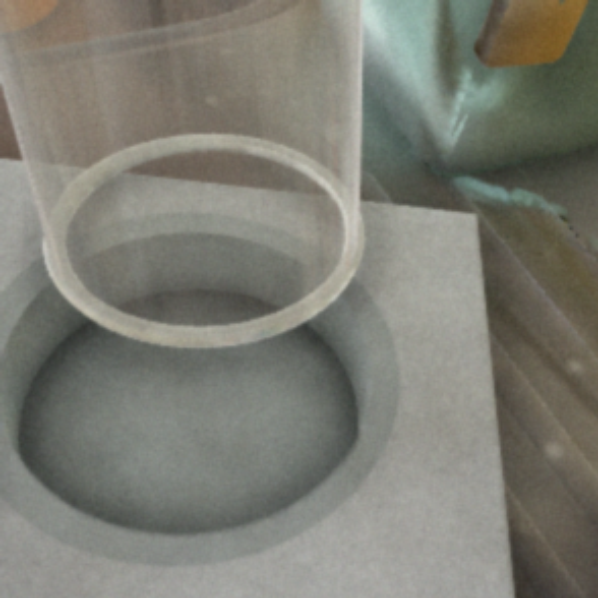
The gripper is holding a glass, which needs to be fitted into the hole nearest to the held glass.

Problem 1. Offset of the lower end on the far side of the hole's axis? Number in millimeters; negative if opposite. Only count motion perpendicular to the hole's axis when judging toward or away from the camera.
28.2
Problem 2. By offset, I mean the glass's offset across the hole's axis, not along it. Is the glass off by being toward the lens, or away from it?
Away from the lens, 28.2 mm.
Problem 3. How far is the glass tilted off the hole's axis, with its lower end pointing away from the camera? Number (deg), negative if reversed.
-8
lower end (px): [212, 236]
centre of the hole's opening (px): [198, 367]
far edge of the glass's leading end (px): [212, 144]
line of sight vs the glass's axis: 47°
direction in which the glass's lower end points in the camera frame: [-0.17, 0.66, 0.73]
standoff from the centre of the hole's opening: 4.5 mm
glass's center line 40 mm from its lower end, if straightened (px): [213, 84]
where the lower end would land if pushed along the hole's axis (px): [212, 250]
